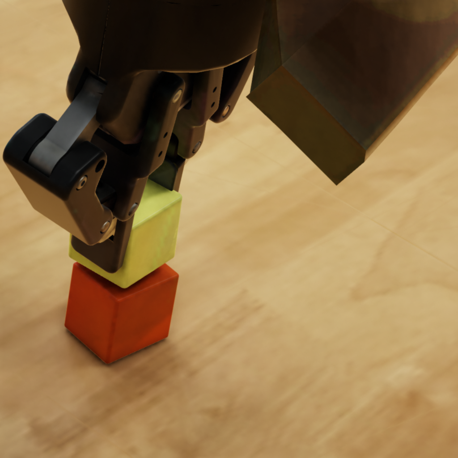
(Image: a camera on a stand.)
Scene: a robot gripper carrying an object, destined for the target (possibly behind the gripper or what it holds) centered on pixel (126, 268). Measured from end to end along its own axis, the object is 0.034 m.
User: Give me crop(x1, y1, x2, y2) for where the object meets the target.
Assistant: crop(20, 150, 220, 350)
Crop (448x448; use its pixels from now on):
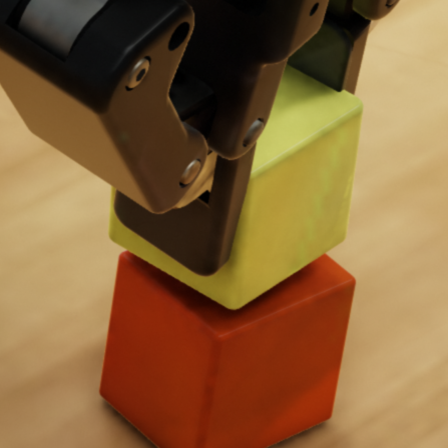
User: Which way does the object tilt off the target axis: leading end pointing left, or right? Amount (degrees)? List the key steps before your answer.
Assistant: Leading end at [227, 237]
10 mm back along its center line: [231, 198]
If it were straight, that would be at [235, 192]
The difference has a component of 2.6 px left
At about 5.77 px/mm, that's 2.6 / 5.77 = 0.5 mm
Its top leans asin(0.5 / 10) = 3° that way, so its leading end points right
Answer: right, 3°
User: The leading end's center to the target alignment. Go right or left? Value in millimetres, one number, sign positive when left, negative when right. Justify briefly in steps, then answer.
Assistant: Leading end at [227, 237], target at [239, 264]
Gap along the axis ≈ 5.0 mm
Pushed straight on, it lands at [223, 260]
Its miss has a component of 15.7 px left
Scale that way ≈ 5.7 px/mm
Offset = 15.7 / 5.7 = 2.8 mm
Answer: -2.8
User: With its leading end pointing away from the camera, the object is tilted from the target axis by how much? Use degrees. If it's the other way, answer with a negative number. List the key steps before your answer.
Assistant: If it were straight, the object would be seen about 53° from end-on
It's seen about 43° from end-on
Its top leans 53 - 43 = 10° toward the camera, so its leading end points away from the camera
Answer: 10
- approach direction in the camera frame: [-0.16, 0.80, 0.58]
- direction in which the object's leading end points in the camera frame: [-0.11, 0.69, 0.72]
